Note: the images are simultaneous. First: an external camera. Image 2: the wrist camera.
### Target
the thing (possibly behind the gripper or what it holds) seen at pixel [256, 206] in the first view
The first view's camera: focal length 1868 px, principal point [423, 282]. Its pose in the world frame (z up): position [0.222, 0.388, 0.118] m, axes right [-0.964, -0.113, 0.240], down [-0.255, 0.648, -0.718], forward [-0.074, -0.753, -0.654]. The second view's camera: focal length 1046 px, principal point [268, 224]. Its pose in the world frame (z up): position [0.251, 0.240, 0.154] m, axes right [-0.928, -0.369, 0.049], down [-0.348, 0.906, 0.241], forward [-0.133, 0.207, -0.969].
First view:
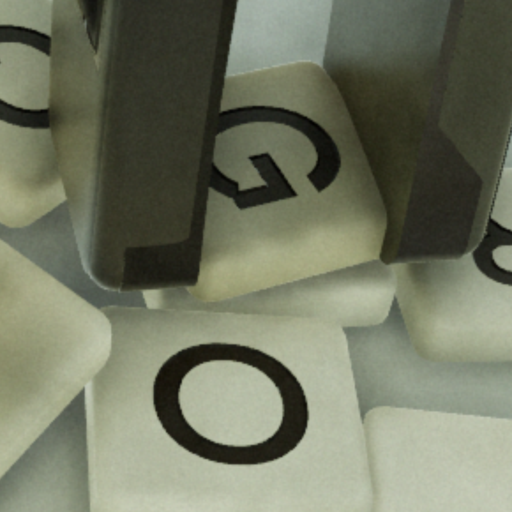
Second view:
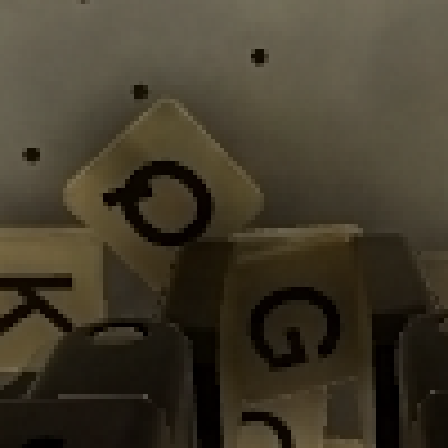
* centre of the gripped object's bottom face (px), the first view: [256, 196]
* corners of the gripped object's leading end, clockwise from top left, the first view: [94, 142], [308, 96], [420, 251], [196, 311]
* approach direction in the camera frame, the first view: [-0.24, 0.72, 0.65]
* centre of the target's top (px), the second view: [297, 305]
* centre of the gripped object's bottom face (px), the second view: [295, 312]
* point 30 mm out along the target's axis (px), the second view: [318, 397]
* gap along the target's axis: 1.3 mm
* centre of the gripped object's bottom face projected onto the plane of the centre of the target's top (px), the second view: [294, 308]
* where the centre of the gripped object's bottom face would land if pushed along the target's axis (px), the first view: [253, 209]
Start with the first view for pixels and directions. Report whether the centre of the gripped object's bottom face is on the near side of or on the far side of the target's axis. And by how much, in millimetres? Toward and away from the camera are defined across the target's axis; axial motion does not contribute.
near side, 0.5 mm
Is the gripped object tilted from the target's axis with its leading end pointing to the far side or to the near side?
far side
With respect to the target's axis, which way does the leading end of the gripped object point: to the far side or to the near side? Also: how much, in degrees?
far side, 3°
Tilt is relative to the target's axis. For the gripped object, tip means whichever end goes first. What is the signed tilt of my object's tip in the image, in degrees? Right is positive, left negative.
3°
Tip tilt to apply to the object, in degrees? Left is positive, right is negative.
+3°
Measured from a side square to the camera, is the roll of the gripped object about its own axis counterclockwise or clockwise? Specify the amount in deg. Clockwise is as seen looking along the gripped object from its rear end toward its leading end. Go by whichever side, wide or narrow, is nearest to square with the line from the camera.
counterclockwise, 33°
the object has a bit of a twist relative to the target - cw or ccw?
ccw
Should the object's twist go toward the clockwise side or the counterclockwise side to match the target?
clockwise
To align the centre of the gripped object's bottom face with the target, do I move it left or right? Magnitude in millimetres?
right, 0.2 mm
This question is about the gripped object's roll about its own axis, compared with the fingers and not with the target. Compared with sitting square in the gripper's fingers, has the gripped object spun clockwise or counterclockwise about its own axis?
counterclockwise
